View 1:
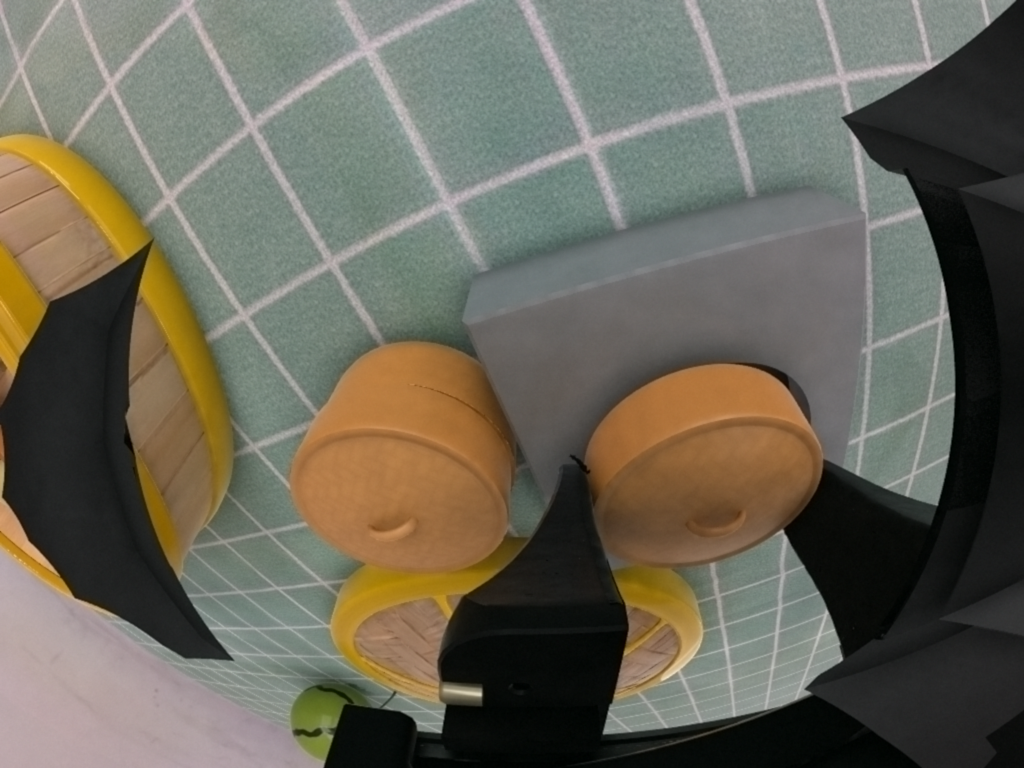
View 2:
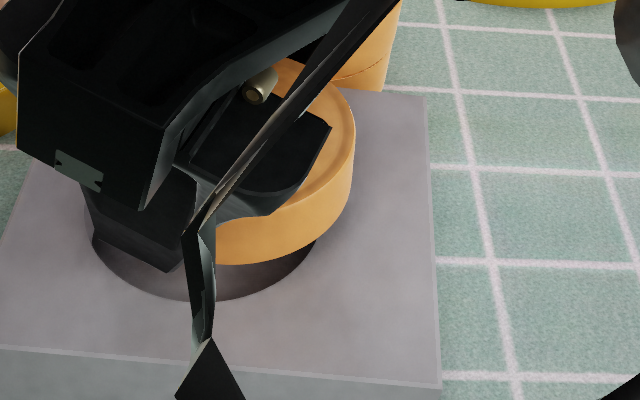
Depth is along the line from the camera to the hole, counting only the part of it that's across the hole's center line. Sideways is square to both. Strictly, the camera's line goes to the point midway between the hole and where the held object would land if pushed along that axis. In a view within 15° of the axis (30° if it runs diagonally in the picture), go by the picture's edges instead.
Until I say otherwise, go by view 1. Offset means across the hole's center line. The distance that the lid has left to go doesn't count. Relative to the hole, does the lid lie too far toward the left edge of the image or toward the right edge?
It lies too far toward the left edge.
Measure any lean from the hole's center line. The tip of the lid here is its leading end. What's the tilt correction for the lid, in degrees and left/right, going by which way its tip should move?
1.8° left
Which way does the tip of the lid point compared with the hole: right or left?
Right
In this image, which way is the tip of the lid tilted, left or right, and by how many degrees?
Right, 1.8 degrees
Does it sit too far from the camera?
No.
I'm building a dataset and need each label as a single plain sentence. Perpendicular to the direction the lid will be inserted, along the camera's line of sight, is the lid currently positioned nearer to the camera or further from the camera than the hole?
It is positioned nearer to the camera.
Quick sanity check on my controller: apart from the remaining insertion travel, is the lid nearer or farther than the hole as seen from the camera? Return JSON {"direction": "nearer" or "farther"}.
{"direction": "nearer"}
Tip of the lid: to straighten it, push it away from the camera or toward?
Away
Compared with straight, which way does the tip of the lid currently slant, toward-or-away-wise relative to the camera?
Toward the camera
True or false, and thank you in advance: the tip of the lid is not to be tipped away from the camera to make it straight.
False
